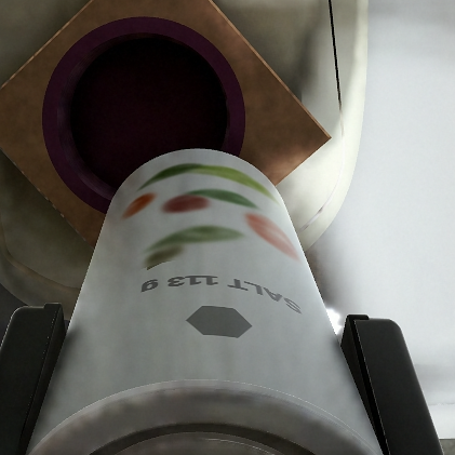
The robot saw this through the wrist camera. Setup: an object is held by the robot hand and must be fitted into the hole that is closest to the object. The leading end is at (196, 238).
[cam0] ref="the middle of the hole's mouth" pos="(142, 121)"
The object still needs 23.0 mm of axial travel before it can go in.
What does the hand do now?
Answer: Swing the object's tail end 10° toward the top of the picture, pivoting on its leading end. Shift the object 14 mm to the left and 25 mm toward the top of the picture. Then guide it straight in.
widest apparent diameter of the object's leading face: 186 px
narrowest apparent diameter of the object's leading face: 172 px
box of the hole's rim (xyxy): [57, 32, 229, 207]
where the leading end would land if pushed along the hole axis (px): (197, 218)
